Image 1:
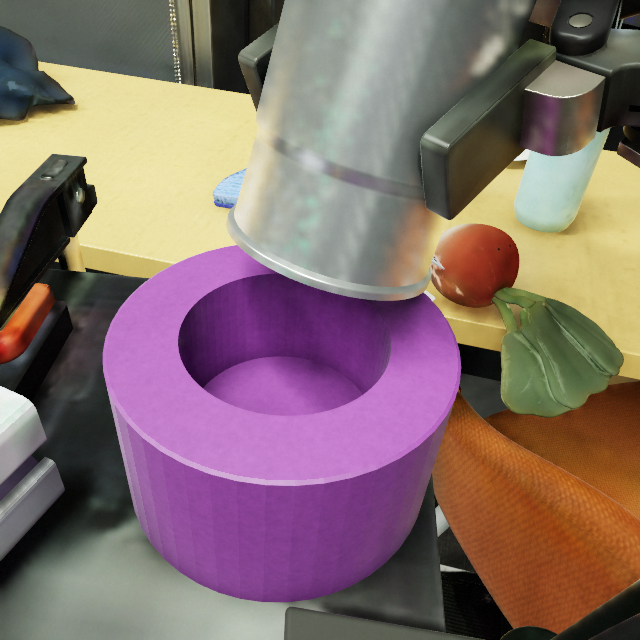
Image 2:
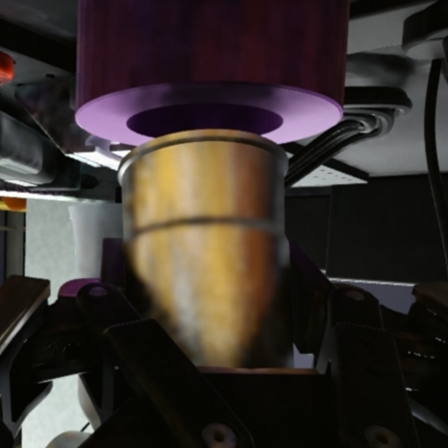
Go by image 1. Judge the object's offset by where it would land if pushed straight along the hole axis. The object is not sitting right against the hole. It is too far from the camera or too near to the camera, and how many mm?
Too far from the camera, by 15.0 mm.
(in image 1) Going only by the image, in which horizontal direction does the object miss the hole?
Rightward
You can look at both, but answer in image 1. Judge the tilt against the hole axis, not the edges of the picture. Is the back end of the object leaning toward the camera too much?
No
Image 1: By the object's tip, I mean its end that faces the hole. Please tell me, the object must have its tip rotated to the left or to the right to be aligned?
To the right.
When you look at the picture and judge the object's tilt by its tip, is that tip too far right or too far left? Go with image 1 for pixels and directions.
The tip is too far left.
